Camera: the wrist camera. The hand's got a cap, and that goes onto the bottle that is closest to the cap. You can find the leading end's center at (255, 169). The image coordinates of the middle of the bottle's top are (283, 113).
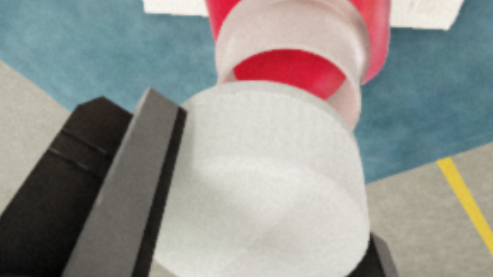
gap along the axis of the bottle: 19 mm
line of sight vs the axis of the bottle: 40°
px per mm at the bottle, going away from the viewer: 3.4
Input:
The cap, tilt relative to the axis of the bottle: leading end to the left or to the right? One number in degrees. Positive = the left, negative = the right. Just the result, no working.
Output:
2
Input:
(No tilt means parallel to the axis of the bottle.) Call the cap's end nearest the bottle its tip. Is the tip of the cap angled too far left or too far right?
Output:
Too far left
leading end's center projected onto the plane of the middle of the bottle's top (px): (265, 110)
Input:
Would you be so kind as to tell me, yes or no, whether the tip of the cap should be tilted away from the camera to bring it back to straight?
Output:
No
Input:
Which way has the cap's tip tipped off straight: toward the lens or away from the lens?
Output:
Away from the lens, by 4°.
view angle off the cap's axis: 45°
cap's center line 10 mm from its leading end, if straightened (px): (248, 208)
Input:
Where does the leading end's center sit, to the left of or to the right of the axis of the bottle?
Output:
left
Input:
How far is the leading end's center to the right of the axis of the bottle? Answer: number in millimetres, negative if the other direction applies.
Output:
-4
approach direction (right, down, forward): [0.17, -0.79, 0.59]
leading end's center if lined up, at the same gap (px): (276, 172)
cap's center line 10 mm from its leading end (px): (251, 206)
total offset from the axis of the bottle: 4 mm
